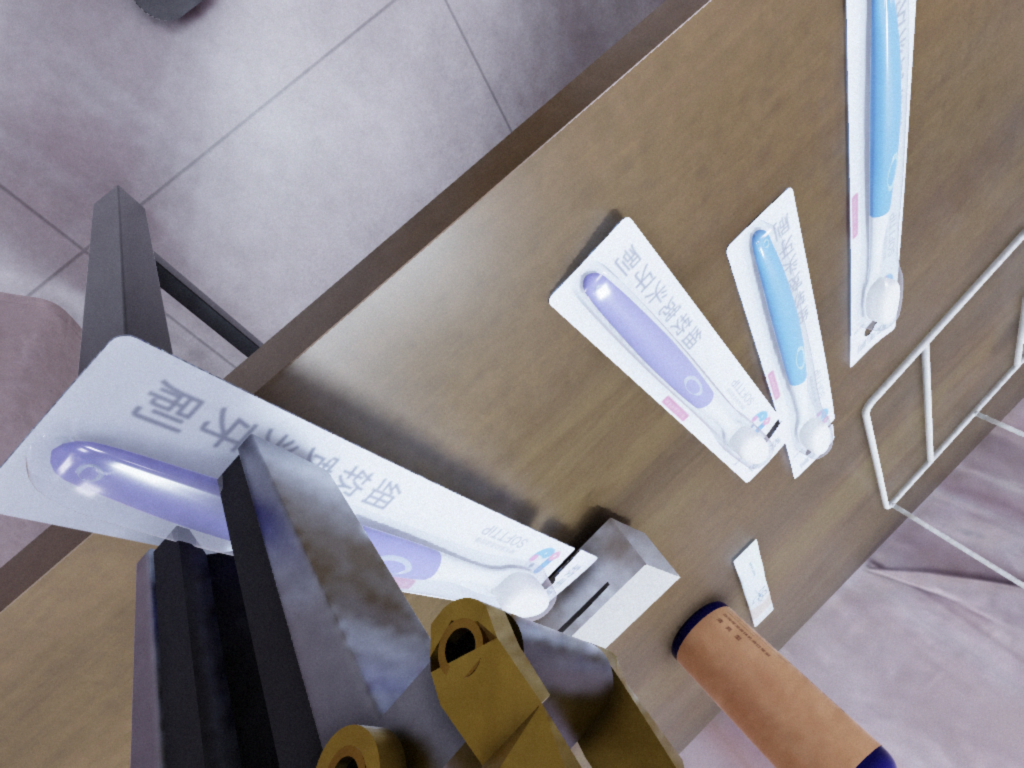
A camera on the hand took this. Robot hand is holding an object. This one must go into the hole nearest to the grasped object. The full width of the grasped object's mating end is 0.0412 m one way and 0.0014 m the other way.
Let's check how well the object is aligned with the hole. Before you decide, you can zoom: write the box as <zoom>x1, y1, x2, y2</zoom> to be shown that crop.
<zoom>220, 328, 660, 768</zoom>
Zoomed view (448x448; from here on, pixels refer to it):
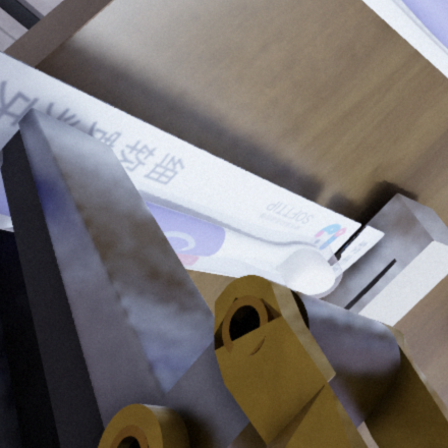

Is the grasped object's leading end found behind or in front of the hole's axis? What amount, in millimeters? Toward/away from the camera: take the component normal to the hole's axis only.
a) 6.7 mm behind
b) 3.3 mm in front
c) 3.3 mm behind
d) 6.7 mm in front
a

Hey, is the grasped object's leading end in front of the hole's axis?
No

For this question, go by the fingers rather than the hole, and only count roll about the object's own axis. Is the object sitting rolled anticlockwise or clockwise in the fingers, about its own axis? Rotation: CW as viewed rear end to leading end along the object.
Clockwise

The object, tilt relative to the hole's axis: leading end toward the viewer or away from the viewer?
Away

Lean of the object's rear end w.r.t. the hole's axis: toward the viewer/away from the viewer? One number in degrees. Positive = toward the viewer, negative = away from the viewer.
9.3

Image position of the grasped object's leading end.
(353, 261)

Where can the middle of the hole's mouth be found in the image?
(364, 290)

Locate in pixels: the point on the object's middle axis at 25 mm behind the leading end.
(330, 254)

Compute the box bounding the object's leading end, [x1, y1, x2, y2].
[322, 234, 385, 288]

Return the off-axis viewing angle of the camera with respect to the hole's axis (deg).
32.6

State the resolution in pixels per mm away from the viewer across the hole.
1.9

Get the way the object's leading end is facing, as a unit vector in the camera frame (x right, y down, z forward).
[0.48, 0.40, 0.78]

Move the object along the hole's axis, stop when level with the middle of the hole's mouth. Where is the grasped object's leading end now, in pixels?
(357, 262)
